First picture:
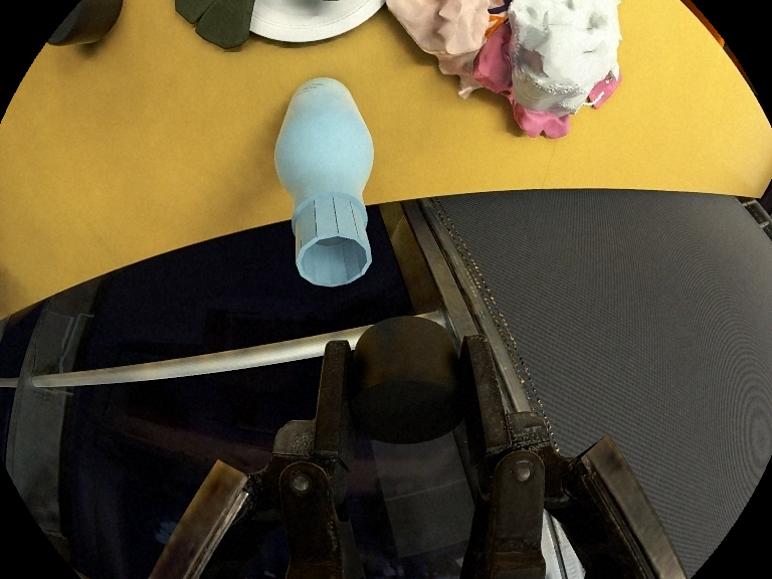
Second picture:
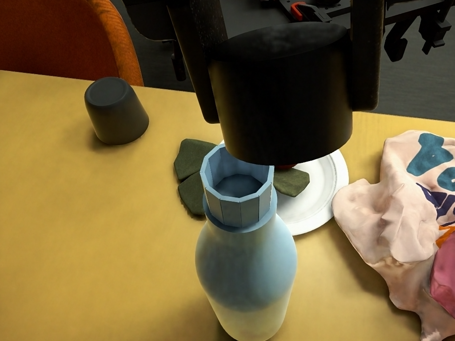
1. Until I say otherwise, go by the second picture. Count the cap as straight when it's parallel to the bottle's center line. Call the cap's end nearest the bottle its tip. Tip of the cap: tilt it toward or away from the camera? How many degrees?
Away, 23.8°
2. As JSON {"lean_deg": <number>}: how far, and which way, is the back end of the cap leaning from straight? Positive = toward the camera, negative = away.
{"lean_deg": -23.8}
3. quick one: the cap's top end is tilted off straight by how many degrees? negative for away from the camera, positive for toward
-23.8°
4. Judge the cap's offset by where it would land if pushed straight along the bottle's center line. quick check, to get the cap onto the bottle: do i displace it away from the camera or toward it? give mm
away from the camera, 14 mm
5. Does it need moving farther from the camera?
Yes.
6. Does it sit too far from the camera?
No.
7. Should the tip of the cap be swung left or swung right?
It should be swung left.
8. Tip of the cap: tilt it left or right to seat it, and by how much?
Left by 8.3°
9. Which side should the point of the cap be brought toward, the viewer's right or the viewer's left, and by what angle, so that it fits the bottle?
The viewer's left, 8.3°
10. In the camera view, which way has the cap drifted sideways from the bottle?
To the right
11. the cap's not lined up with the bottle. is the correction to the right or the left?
to the left
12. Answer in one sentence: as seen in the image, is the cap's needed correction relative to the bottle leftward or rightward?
Its needed correction is leftward.
